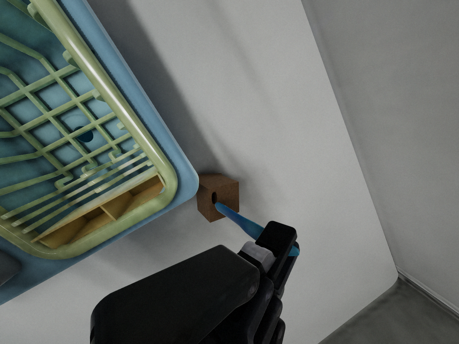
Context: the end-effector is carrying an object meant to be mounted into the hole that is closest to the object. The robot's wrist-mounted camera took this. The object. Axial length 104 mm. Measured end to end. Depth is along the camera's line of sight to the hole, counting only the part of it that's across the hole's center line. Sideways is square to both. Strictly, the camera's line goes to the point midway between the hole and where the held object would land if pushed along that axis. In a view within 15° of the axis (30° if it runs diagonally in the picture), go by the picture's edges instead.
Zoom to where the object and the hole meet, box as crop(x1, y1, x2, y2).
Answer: crop(170, 170, 270, 270)
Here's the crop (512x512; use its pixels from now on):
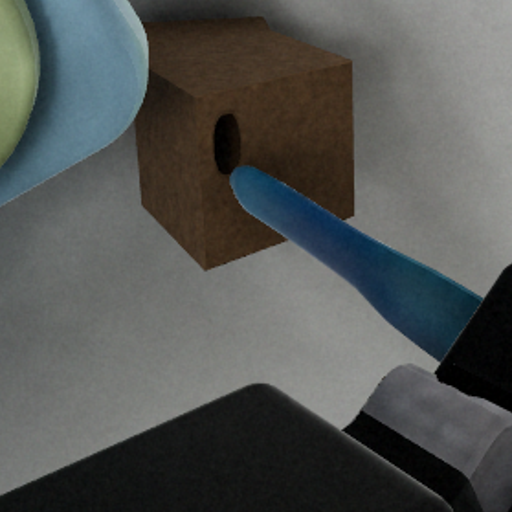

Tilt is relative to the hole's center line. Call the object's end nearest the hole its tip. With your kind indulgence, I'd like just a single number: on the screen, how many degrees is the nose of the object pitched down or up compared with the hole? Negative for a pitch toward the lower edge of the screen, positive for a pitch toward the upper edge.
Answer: -3°

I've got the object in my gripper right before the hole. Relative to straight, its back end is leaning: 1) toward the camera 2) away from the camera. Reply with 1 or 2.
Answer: 2

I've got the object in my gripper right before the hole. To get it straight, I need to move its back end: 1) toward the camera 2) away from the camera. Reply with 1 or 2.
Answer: 1
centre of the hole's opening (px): (227, 144)
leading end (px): (233, 178)
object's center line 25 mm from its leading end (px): (295, 218)
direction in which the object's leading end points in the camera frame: [-0.61, -0.17, 0.78]
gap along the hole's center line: 7.0 mm
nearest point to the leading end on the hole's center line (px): (240, 153)
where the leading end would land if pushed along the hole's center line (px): (219, 168)
